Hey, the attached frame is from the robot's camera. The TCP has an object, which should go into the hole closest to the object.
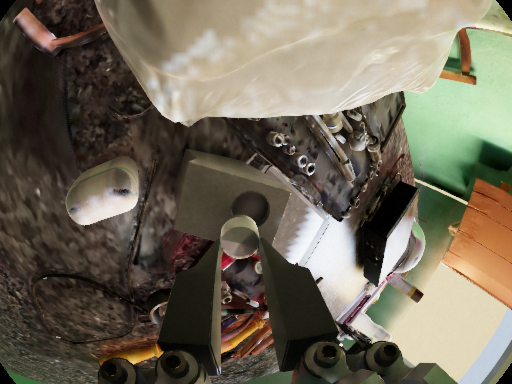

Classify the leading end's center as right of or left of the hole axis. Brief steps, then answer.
Leading end at (239, 230), hole at (250, 210)
Gap along the axis ≈ 18.5 mm
Pushed straight in, it lands at (239, 218)
Its miss has a component of 12.3 px left
Scale that way ≈ 1.72 px/mm
Offset = 12.3 / 1.72 = 7.2 mm
Answer: left
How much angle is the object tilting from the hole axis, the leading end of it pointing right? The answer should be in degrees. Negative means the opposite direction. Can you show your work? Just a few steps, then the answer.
Leading end at (239, 230)
10 mm back along its center line: (240, 240)
If it were straight, that would be at (239, 239)
The difference has a component of 0.2 px right
At about 2.17 px/mm, that's 0.2 / 2.17 = 0.1 mm
Its rear end leans asin(0.1 / 10) = 1° that way, so its leading end points left
Answer: -1
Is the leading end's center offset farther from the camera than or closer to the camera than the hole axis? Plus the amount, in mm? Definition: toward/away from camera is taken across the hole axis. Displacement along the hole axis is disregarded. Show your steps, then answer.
Leading end at (239, 230), hole at (250, 210)
Gap along the axis ≈ 18.5 mm
Pushed straight in, it lands at (239, 218)
Its miss has a component of 6.5 px farther from the camera
Scale that way ≈ 1.62 px/mm
Offset = 6.5 / 1.62 = 4.0 mm
Answer: 4.0 mm farther
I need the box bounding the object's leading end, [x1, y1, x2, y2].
[221, 214, 257, 245]
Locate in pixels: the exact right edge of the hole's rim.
(270, 208)
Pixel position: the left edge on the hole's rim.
(230, 212)
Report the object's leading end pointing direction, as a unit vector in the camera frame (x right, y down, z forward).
[-0.10, -0.30, 0.95]
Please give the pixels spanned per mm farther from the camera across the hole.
1.6
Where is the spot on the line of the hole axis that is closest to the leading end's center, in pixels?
(252, 221)
